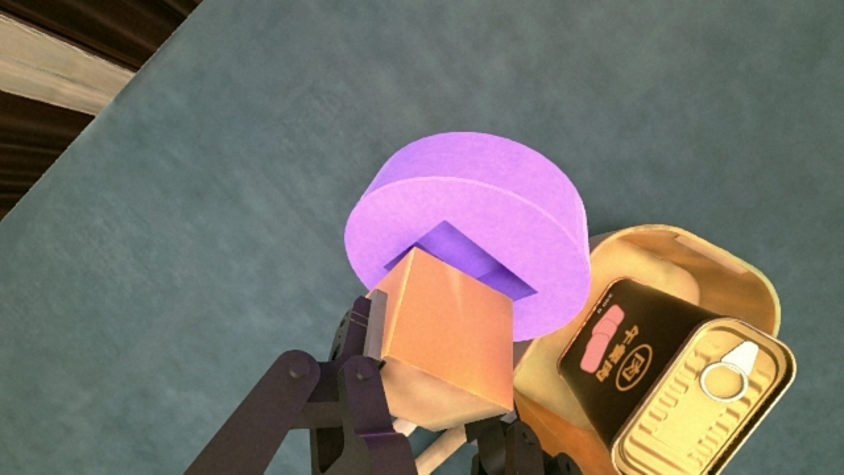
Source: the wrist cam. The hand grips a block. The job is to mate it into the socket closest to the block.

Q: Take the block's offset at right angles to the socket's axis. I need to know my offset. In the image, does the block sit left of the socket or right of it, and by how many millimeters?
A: Left of it, 6.9 mm
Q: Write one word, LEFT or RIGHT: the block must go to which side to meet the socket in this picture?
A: RIGHT
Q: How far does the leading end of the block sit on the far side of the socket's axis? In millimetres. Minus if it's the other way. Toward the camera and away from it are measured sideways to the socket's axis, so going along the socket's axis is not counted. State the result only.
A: 4.2
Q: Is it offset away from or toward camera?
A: Away
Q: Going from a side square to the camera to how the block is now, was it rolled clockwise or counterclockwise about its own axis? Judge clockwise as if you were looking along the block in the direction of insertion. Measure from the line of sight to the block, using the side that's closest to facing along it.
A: clockwise
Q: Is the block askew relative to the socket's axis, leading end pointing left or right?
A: left
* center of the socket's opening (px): (455, 278)
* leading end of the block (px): (434, 297)
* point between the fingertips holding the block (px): (426, 337)
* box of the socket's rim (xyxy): [382, 218, 538, 321]
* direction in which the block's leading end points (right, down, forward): [0.15, -0.70, 0.70]
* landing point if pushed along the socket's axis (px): (440, 279)
